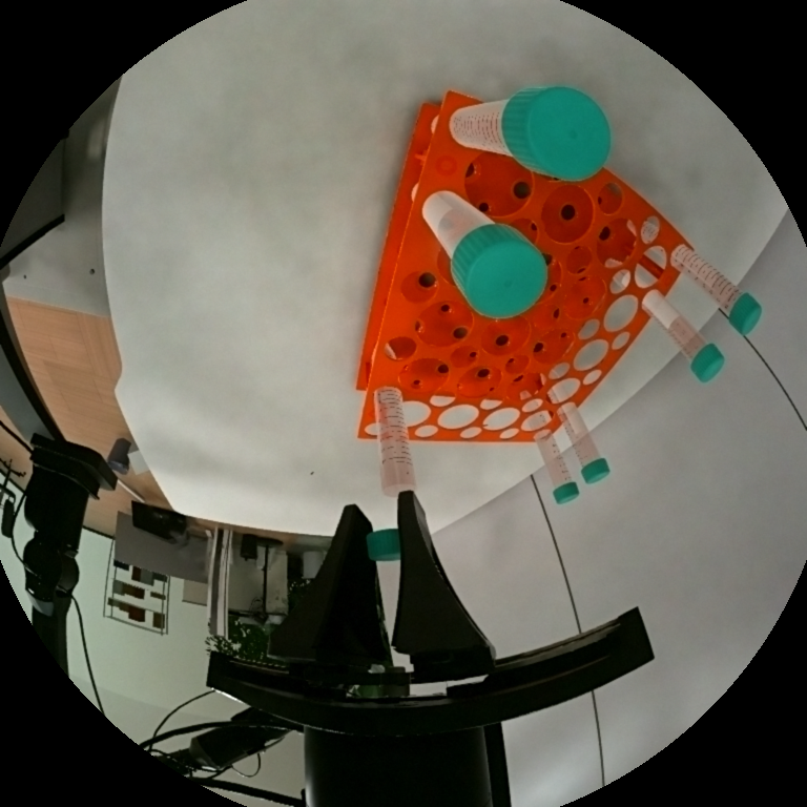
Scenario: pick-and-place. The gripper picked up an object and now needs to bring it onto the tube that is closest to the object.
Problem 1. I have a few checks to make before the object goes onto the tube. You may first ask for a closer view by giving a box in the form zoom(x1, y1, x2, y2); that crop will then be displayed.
zoom(330, 430, 460, 560)
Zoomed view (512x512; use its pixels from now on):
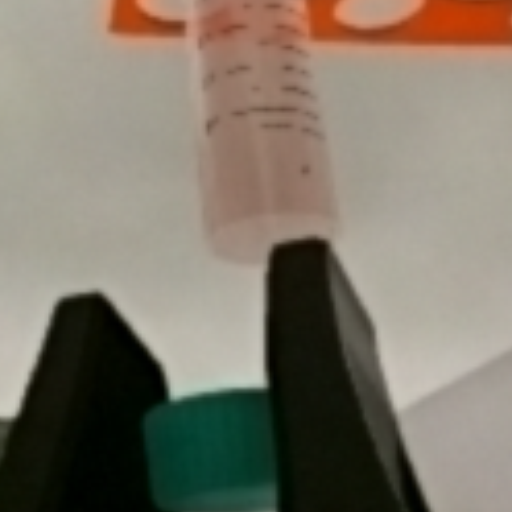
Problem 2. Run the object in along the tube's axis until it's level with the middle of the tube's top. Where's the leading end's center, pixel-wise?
[218, 245]
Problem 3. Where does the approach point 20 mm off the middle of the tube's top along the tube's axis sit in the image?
[293, 397]
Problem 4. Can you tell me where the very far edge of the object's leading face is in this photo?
[239, 435]
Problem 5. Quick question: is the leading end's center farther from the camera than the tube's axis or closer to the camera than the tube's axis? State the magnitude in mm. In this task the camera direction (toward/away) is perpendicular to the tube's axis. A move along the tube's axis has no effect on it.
closer, 1 mm
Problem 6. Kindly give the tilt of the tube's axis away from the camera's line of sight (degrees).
68°
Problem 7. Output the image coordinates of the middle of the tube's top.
[274, 242]
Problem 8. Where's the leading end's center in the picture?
[235, 413]
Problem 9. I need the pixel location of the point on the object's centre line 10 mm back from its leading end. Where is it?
[244, 496]
